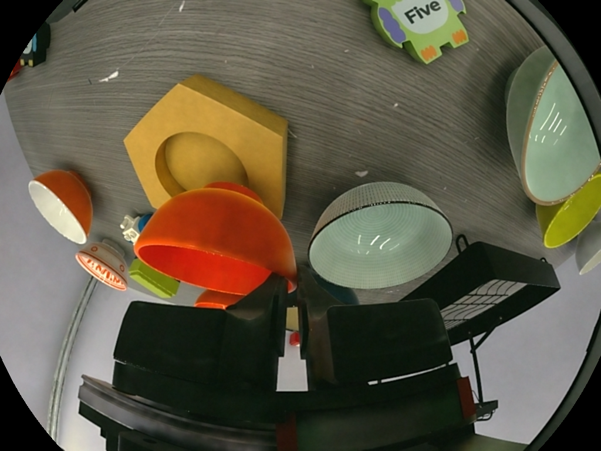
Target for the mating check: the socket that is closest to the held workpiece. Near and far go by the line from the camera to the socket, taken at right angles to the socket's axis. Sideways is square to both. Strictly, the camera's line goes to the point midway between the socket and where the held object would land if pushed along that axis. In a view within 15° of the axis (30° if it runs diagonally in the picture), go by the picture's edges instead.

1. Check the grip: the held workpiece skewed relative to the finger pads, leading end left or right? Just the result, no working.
Right

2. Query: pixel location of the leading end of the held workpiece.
(231, 201)

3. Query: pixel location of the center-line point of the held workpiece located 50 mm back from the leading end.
(216, 264)

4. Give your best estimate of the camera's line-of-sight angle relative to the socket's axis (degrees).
46 degrees

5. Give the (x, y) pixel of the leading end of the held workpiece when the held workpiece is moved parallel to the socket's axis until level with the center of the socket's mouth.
(233, 197)

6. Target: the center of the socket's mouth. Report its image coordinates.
(198, 178)

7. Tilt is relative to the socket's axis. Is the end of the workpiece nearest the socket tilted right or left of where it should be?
left

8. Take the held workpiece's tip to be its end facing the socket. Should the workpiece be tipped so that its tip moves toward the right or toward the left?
Its tip should move toward the right.

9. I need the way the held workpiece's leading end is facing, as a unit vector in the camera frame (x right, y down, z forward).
[0.07, -0.88, 0.47]

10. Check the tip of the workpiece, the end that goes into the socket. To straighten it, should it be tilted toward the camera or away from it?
Away from it

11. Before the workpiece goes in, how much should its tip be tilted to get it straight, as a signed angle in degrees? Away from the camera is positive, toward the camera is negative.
+10°

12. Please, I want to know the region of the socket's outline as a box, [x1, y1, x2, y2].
[155, 131, 248, 215]

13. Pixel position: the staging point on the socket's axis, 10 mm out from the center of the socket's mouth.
(193, 187)

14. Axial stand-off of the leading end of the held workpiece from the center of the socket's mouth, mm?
5 mm
